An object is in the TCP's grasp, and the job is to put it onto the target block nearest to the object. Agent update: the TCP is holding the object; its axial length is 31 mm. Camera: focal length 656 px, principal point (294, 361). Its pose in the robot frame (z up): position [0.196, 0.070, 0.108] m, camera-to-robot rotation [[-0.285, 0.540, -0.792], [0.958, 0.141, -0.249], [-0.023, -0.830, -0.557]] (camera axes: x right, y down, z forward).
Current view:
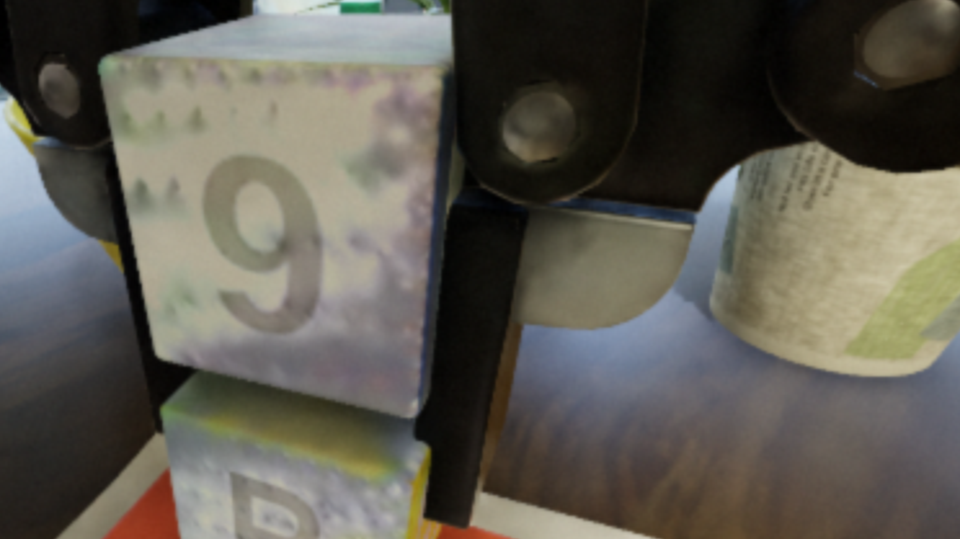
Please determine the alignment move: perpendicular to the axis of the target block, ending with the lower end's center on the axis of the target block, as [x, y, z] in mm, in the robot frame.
[2.2, 0.5, 0.0]
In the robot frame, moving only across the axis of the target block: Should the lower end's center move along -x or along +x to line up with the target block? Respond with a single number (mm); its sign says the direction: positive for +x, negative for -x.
2.2
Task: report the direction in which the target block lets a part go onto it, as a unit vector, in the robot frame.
[0.00, 0.00, -1.00]
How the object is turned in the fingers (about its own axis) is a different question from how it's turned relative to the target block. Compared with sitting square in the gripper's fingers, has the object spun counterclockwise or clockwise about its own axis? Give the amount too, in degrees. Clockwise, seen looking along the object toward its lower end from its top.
counterclockwise, 0.4°
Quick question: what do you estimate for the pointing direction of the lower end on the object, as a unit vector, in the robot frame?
[0.00, 0.02, -1.00]
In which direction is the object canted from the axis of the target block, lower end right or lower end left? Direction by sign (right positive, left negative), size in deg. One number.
1.0
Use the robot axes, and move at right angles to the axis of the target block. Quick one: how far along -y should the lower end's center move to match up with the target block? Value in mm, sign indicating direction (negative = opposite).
-0.5
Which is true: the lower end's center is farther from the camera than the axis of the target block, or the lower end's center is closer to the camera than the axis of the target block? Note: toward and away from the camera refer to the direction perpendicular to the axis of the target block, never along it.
farther
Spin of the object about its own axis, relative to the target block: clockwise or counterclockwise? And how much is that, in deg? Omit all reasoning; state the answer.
counterclockwise, 0.2°
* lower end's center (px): (329, 322)
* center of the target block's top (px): (329, 367)
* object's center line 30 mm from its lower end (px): (326, 41)
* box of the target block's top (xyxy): [154, 291, 481, 483]
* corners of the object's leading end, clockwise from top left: (152, 361), (274, 253), (483, 287), (416, 427)
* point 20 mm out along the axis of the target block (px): (331, 205)
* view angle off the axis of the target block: 55.6°
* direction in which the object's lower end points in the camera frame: [0.04, 0.83, 0.56]
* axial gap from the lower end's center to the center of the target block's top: 4.9 mm
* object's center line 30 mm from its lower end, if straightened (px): (332, 40)
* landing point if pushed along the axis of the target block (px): (329, 356)
